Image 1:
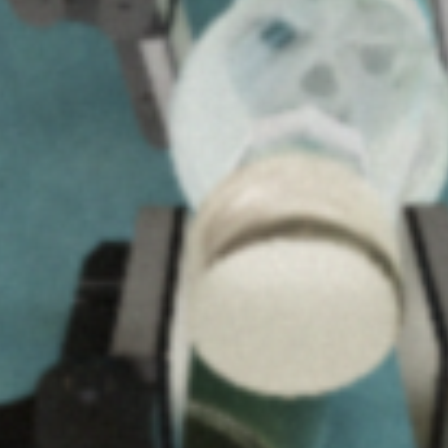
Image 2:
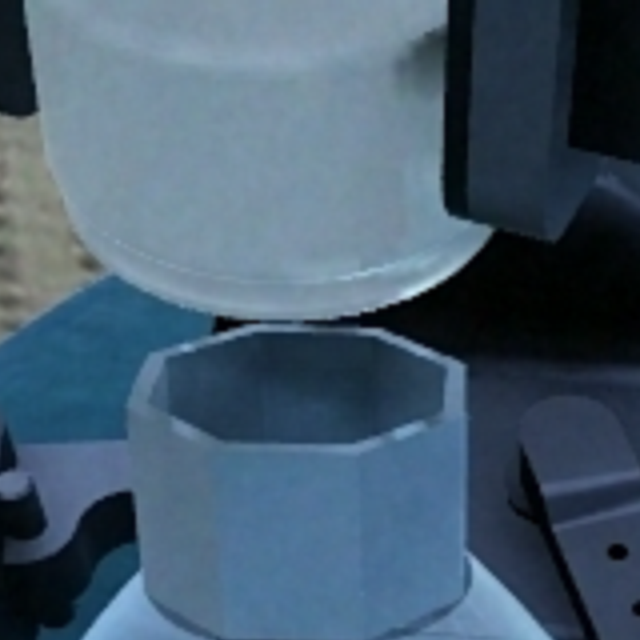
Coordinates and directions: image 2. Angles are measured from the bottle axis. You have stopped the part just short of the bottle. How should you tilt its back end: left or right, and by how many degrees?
Right, 2°

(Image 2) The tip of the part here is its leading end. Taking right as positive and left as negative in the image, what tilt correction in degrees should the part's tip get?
-2°

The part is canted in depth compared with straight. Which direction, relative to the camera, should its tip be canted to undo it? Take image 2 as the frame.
Toward the camera
